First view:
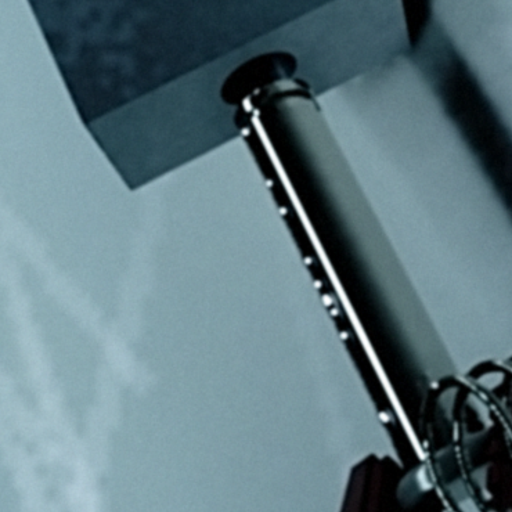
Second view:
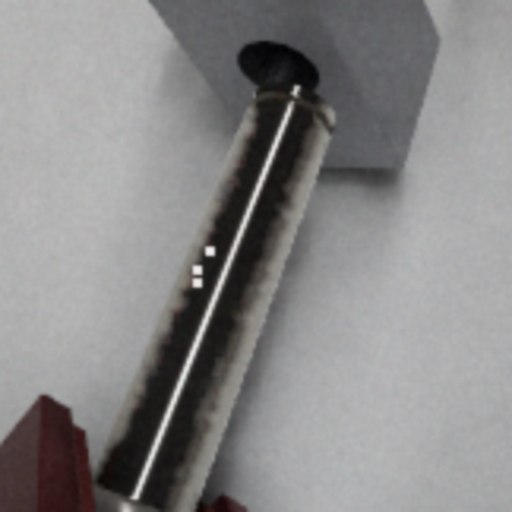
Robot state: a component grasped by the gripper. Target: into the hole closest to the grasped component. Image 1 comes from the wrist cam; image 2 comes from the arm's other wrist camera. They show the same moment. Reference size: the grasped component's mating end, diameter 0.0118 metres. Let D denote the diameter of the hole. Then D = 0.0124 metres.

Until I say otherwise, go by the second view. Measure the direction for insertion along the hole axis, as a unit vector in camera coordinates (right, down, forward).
[0.34, -0.80, 0.49]
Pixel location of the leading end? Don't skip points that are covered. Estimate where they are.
(294,108)
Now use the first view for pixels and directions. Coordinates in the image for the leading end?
(271,103)
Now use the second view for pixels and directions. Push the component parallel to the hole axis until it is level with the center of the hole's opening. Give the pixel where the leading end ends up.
(310,66)
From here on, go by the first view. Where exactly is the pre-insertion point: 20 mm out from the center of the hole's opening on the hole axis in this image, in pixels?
(317,187)
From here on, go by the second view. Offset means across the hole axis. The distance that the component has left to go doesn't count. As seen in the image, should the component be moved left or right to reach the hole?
Left
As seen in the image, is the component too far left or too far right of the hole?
Too far right
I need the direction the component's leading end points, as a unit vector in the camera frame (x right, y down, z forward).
[0.35, -0.79, 0.50]
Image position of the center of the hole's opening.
(278,69)
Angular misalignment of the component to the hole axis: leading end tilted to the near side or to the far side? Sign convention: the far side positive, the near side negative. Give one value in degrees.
0.8
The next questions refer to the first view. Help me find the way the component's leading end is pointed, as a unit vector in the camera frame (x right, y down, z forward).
[-0.44, -0.76, 0.48]
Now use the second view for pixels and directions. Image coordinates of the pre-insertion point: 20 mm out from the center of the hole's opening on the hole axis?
(232,184)
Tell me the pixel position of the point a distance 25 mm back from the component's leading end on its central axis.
(232,266)
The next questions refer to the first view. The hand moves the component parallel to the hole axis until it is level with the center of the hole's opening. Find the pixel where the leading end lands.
(249,63)
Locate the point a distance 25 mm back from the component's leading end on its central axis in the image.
(345,249)
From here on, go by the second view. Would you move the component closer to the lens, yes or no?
No
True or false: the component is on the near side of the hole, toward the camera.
True
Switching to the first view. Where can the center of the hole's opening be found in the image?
(259,78)
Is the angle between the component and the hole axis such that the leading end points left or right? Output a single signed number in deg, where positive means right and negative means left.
1.1
